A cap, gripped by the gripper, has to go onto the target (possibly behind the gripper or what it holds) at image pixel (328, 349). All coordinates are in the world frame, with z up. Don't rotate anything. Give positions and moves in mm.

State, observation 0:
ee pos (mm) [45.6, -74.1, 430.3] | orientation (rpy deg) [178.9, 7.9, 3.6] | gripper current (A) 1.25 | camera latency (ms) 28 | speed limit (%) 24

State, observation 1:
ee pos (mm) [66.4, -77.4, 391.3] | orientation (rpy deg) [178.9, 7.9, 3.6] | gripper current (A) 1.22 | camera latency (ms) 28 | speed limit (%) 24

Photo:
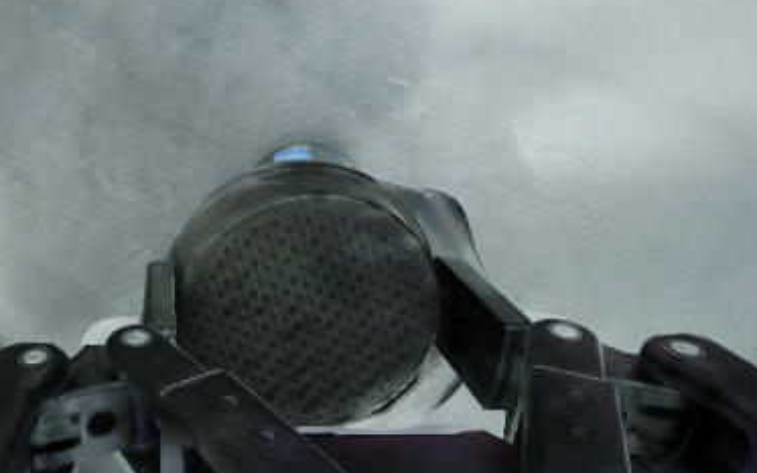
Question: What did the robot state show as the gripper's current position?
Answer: [66.4, -77.4, 391.3]
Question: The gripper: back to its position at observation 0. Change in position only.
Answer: [-20.8, 3.3, 39.0]
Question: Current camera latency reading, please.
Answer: 28 ms
